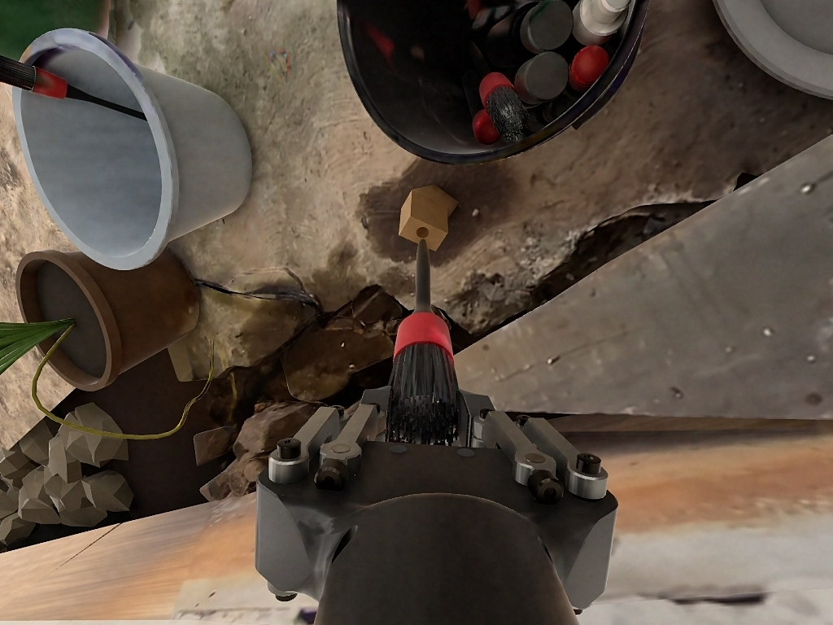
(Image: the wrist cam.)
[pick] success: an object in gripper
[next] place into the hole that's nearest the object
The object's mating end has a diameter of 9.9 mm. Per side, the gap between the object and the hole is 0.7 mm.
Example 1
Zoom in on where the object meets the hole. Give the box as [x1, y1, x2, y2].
[380, 190, 480, 290]
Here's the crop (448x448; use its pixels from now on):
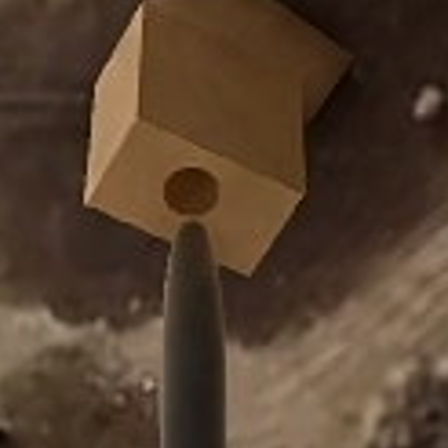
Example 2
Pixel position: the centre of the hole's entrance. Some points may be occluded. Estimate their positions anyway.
(191, 192)
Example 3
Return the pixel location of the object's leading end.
(192, 229)
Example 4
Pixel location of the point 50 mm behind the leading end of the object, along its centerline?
(193, 342)
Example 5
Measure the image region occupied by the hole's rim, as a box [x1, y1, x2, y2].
[162, 167, 220, 216]
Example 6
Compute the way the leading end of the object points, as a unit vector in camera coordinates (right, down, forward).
[0.01, -0.52, 0.86]
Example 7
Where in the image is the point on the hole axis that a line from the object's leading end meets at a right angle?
(190, 218)
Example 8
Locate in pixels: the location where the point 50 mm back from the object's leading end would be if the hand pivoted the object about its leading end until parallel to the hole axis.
(188, 394)
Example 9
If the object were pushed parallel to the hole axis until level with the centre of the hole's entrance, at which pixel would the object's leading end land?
(192, 203)
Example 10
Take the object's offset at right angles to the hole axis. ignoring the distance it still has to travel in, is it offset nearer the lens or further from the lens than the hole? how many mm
further from the lens, 3 mm
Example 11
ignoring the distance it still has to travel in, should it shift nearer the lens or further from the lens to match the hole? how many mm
nearer the lens, 3 mm
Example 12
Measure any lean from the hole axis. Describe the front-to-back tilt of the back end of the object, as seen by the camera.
Leaning toward the camera
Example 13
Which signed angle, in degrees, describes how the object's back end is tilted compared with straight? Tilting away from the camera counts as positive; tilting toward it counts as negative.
-12°
